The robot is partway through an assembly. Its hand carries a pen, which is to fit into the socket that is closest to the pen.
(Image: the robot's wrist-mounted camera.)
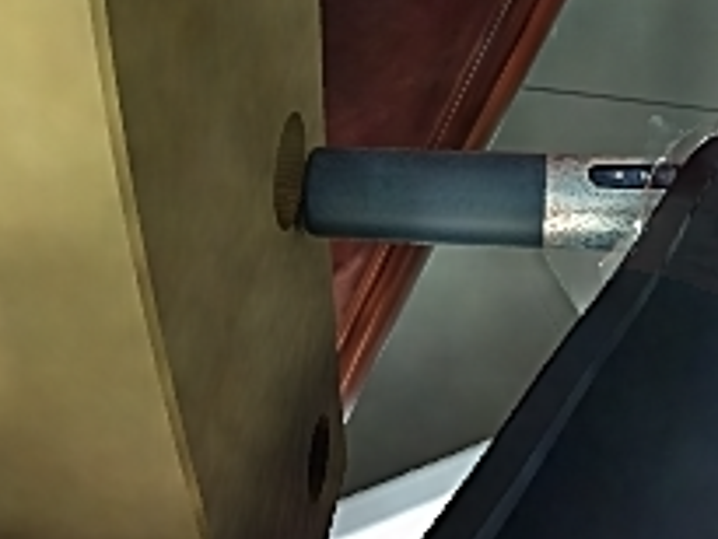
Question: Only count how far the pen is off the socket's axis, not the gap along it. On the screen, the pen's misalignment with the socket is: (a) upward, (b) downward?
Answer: (b) downward
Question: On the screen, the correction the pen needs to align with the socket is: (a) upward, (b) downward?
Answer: (a) upward
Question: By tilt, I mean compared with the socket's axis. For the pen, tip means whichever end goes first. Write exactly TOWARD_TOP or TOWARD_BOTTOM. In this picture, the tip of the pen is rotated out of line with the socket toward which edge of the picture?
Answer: TOWARD_BOTTOM
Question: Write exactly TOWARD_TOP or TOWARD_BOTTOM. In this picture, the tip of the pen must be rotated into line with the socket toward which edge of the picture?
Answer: TOWARD_TOP
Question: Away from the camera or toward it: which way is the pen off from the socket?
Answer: away
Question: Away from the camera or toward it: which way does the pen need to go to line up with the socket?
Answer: toward
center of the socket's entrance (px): (290, 171)
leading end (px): (309, 191)
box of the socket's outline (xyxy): [273, 111, 305, 230]
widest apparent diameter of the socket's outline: 120 px
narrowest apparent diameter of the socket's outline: 30 px
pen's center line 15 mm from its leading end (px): (466, 198)
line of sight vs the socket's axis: 75.6 degrees
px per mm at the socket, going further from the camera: 2.7
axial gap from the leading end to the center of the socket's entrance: 1.1 mm
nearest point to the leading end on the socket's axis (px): (302, 172)
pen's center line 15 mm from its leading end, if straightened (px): (465, 207)
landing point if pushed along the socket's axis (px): (298, 189)
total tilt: 3.7 degrees
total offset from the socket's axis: 4.0 mm
